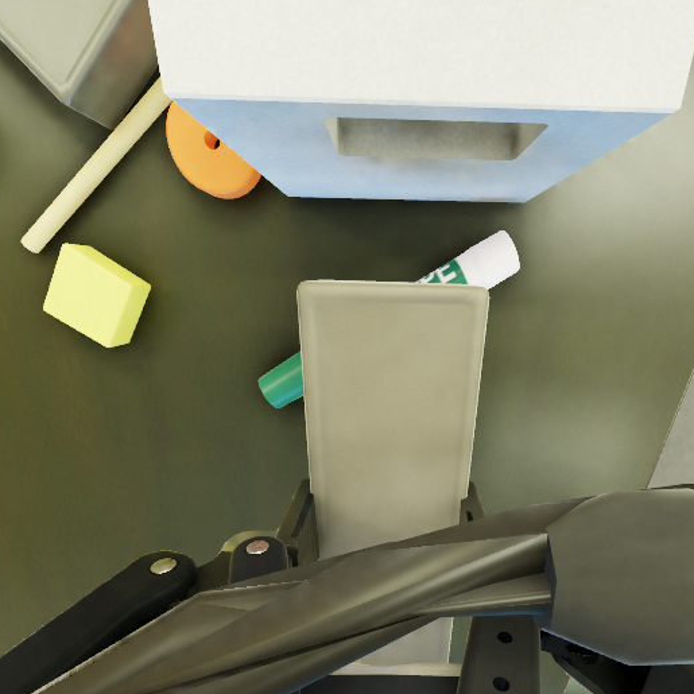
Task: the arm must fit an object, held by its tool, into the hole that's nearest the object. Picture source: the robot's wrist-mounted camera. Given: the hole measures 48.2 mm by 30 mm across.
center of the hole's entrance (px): (431, 141)
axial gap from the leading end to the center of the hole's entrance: 31.1 mm
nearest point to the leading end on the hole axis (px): (425, 283)
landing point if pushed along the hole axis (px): (396, 134)

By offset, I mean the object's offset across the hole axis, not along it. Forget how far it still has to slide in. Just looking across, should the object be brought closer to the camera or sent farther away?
farther away

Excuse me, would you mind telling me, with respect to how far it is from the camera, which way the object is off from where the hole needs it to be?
Too near the camera

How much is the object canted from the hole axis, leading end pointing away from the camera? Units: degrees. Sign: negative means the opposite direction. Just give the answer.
-1
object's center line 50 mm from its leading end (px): (390, 458)
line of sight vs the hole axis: 76°
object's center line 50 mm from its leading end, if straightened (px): (391, 459)

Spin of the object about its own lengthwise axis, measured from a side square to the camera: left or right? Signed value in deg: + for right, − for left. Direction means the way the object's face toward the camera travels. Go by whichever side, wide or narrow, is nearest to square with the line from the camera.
-1
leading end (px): (394, 282)

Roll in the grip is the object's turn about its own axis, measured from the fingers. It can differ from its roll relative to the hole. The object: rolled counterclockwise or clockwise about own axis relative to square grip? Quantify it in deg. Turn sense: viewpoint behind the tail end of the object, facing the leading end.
counterclockwise, 1°
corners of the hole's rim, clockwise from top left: (322, 116), (551, 123), (513, 160), (338, 155)

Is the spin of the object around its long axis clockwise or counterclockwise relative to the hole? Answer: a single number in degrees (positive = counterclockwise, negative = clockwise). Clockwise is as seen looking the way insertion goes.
1

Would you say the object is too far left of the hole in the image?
Yes
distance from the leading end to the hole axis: 9.9 mm
